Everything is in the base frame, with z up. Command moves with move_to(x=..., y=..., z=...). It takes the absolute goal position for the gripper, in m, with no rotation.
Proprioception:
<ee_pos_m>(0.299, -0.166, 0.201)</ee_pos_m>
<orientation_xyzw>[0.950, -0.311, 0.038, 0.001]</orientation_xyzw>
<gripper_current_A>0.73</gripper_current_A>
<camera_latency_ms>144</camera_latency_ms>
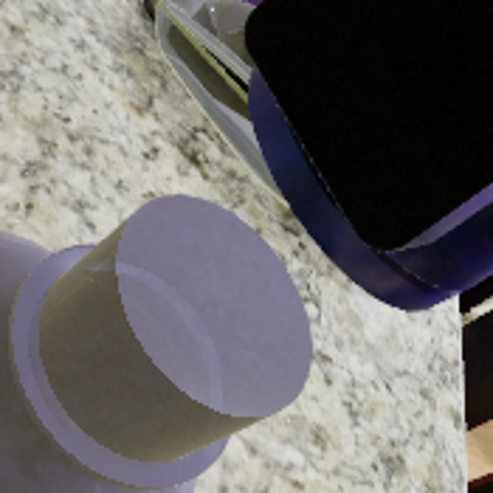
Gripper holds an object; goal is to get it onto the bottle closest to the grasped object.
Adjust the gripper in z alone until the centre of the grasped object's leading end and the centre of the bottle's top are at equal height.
move_to(x=0.299, y=-0.166, z=0.184)

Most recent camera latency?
144 ms
